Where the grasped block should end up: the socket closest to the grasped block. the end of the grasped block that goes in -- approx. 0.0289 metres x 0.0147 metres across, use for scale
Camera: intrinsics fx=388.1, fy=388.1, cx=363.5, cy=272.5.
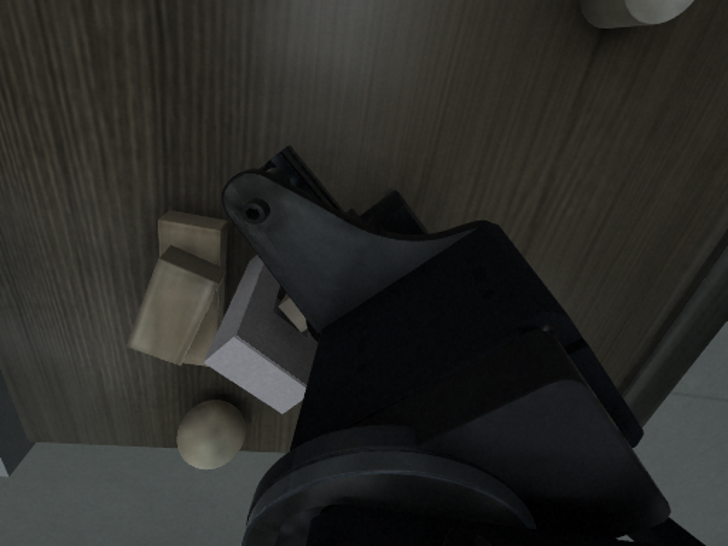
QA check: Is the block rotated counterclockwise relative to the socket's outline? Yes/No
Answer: No
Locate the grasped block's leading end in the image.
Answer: [298, 304]
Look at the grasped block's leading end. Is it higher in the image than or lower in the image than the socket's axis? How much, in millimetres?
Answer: lower, 2 mm
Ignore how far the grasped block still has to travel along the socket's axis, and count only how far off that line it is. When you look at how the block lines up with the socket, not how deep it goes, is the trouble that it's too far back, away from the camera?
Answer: No
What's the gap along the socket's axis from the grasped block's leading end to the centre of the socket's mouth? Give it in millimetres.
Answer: 9 mm
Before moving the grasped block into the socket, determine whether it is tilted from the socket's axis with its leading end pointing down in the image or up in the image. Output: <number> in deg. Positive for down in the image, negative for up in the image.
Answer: -4
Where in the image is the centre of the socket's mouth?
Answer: [294, 302]
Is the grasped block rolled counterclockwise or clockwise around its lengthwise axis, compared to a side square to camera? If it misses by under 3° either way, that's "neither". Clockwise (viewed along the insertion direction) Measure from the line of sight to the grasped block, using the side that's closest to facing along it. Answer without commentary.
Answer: counterclockwise
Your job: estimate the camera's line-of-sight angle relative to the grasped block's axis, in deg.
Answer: 62°
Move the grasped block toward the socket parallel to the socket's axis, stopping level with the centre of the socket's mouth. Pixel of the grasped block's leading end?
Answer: [284, 315]
